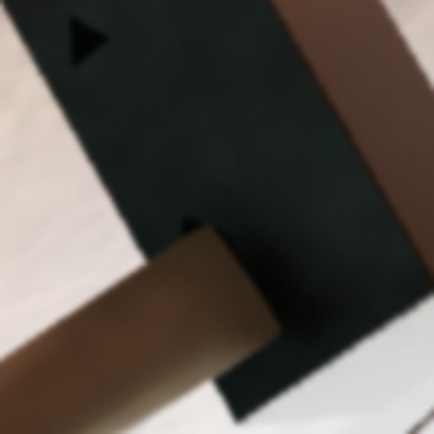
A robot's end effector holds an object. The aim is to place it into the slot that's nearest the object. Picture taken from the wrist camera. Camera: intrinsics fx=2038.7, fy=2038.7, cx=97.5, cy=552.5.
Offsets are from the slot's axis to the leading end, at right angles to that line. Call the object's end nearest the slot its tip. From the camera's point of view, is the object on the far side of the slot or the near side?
The near side
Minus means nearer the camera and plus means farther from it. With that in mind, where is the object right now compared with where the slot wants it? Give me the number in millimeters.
-4.2 mm
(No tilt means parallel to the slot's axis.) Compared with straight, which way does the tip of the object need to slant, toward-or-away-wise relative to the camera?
Toward the camera
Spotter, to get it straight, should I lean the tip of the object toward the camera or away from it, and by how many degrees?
Toward the camera, 9°
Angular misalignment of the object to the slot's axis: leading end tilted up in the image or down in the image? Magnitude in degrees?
up, 11°
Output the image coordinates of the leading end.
(245, 277)
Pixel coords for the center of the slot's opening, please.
(215, 272)
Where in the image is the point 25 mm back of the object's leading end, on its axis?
(168, 327)
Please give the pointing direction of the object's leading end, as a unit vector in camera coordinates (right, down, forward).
[0.34, -0.30, 0.89]
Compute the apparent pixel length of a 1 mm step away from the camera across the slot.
8.8
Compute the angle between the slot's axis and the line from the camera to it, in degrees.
25°
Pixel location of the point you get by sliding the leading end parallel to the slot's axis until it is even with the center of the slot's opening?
(252, 277)
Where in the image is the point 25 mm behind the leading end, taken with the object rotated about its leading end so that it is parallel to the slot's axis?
(129, 271)
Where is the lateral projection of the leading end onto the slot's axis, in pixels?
(207, 272)
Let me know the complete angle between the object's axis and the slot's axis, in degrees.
14°
